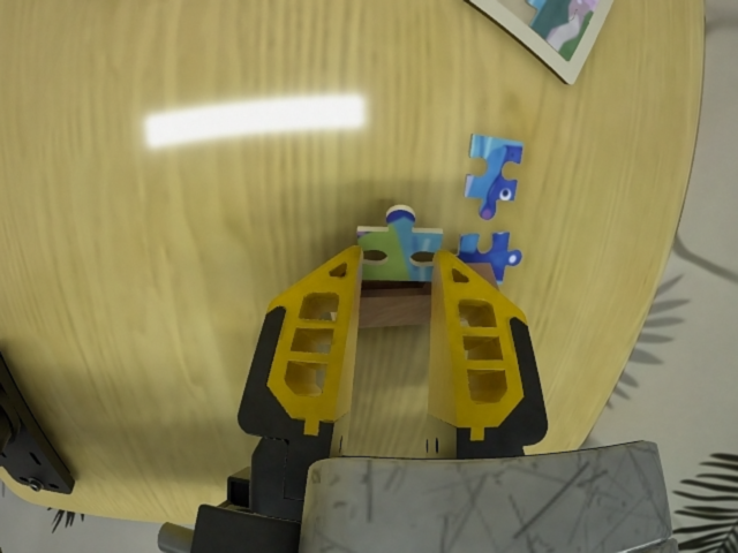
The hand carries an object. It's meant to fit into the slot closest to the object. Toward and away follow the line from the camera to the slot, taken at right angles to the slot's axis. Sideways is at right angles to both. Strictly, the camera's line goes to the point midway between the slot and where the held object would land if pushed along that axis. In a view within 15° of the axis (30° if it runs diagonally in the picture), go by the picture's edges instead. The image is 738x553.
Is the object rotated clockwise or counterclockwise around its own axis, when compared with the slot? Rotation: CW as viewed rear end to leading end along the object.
Clockwise
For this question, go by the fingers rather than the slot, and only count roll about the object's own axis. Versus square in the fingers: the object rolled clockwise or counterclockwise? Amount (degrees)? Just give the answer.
0°
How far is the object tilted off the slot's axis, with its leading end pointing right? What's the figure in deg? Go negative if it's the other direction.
12
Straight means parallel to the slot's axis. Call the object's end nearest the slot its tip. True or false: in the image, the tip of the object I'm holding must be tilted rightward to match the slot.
False
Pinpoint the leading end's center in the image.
(397, 278)
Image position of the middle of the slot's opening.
(393, 284)
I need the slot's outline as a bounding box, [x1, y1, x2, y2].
[356, 279, 429, 290]
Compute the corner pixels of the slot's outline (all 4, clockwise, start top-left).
(356, 281), (427, 279), (429, 287), (357, 290)
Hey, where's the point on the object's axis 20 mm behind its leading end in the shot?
(399, 247)
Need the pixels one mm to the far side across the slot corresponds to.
2.1
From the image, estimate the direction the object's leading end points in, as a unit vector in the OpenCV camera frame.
[0.04, 0.54, 0.84]
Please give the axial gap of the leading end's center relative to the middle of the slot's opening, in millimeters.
4.8 mm
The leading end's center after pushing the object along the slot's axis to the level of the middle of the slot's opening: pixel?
(394, 284)
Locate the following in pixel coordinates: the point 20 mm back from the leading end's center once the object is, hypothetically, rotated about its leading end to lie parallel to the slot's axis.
(411, 248)
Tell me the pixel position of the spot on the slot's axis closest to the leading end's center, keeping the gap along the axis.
(396, 278)
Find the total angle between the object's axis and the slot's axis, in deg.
12°
